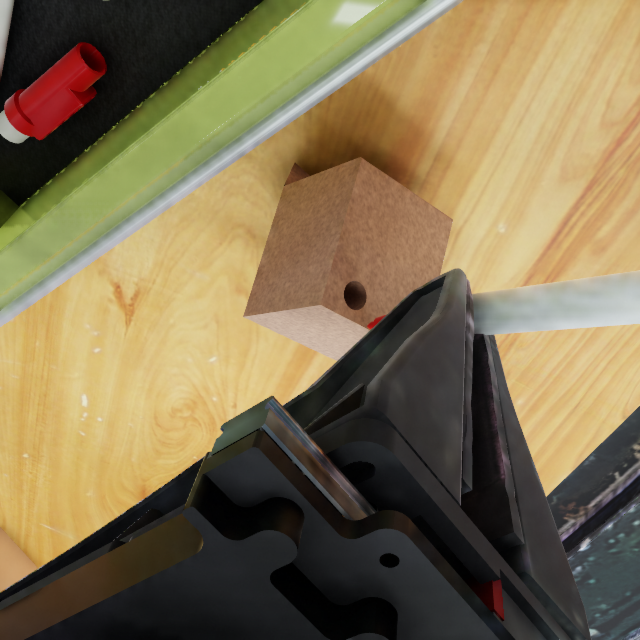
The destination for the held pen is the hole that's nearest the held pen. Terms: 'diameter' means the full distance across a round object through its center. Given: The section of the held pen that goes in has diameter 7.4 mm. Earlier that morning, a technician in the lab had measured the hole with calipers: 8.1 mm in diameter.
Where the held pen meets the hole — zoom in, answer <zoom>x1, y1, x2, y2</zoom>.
<zoom>280, 260, 420, 400</zoom>
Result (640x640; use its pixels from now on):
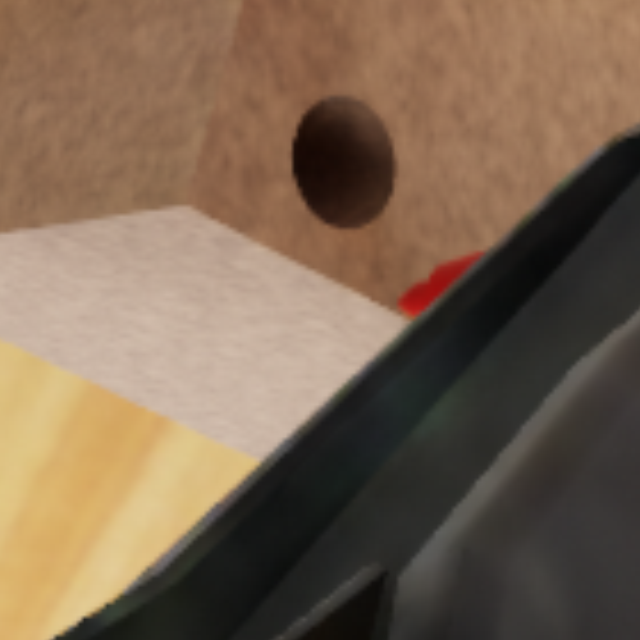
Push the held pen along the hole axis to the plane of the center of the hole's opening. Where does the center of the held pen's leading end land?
[384, 305]
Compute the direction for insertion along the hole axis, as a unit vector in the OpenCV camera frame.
[-0.60, 0.08, 0.79]
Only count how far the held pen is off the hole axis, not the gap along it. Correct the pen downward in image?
No
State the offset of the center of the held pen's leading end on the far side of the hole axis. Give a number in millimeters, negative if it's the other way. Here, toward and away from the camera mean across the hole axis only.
1.6
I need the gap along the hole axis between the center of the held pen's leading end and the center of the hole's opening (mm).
1.9
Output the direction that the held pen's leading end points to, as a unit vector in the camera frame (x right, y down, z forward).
[-0.54, 0.07, 0.84]
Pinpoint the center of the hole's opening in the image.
[344, 162]
